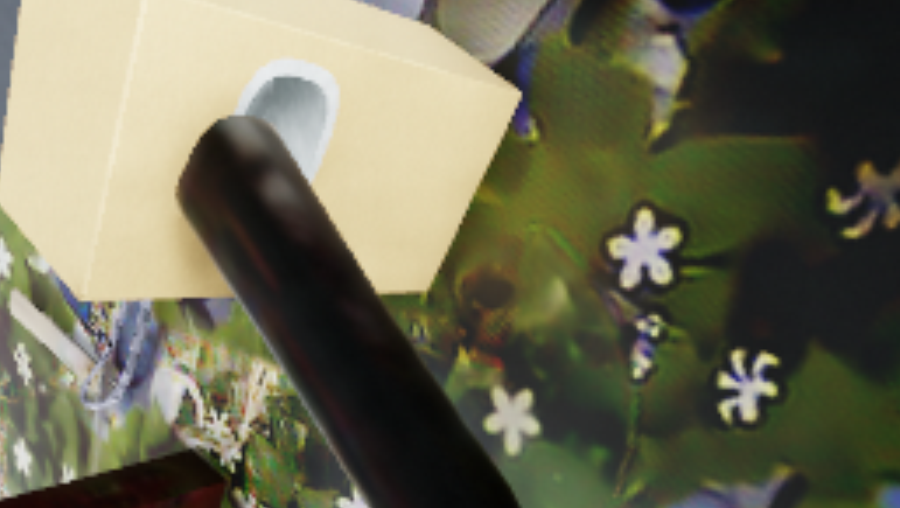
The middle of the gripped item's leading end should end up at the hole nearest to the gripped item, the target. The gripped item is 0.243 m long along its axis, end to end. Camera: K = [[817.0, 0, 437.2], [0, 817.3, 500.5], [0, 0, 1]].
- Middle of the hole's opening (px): (279, 143)
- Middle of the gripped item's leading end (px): (223, 164)
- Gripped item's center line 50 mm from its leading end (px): (327, 327)
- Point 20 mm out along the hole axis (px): (328, 186)
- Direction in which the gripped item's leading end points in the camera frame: [-0.52, -0.81, 0.27]
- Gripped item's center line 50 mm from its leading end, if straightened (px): (355, 289)
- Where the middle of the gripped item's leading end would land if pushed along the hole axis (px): (215, 156)

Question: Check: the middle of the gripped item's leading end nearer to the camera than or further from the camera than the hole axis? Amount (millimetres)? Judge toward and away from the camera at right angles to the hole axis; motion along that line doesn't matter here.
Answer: Nearer, 12.3 mm

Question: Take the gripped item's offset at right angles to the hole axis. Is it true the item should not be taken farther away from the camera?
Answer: No

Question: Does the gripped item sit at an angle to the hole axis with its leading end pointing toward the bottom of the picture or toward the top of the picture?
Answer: Up

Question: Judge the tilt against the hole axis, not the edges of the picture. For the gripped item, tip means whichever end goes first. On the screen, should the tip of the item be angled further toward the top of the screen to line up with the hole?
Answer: No

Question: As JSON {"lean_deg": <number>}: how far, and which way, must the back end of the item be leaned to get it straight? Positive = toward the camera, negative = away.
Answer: {"lean_deg": 3.6}

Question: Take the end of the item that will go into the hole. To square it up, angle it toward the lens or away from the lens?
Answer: Away from the lens
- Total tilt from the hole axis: 12.2°
